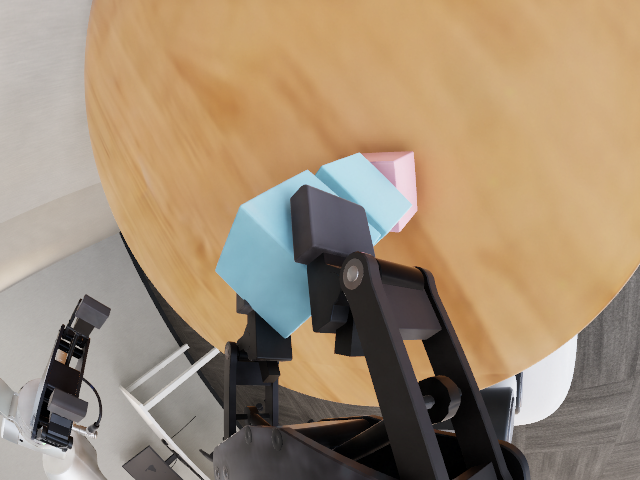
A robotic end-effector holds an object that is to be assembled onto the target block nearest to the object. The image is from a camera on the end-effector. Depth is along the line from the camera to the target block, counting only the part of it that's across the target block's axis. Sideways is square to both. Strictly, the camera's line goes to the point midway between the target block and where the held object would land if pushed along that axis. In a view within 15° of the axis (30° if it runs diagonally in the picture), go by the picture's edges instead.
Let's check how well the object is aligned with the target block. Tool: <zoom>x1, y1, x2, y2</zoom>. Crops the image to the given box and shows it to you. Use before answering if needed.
<zoom>260, 150, 450, 340</zoom>
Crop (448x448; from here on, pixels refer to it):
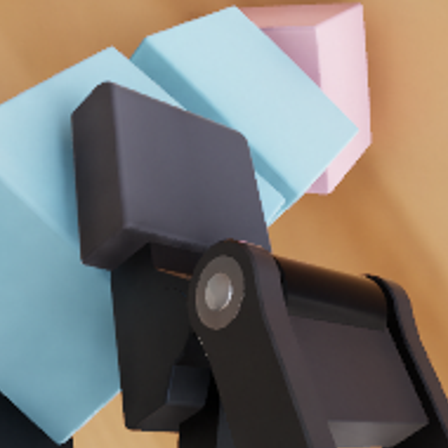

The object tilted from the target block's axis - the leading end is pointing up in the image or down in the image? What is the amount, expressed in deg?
4° up

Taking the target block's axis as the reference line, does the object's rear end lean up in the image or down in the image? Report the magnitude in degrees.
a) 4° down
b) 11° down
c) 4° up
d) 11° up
a

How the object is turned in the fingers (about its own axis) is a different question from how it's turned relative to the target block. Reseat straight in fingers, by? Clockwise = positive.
+8°

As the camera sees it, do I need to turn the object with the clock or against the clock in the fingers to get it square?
with

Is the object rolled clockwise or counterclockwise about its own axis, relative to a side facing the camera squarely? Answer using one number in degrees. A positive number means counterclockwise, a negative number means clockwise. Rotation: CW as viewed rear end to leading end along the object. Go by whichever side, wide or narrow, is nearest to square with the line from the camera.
9

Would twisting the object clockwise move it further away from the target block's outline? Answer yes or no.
No

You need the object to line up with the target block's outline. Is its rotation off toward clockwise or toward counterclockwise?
It's off toward counterclockwise.
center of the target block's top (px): (162, 181)
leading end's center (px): (144, 190)
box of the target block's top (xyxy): [47, 34, 303, 310]
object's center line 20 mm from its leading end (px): (61, 263)
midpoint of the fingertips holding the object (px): (77, 234)
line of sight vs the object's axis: 41°
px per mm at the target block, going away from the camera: 5.5
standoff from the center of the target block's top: 4.6 mm
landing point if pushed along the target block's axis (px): (161, 179)
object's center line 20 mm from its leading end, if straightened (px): (57, 252)
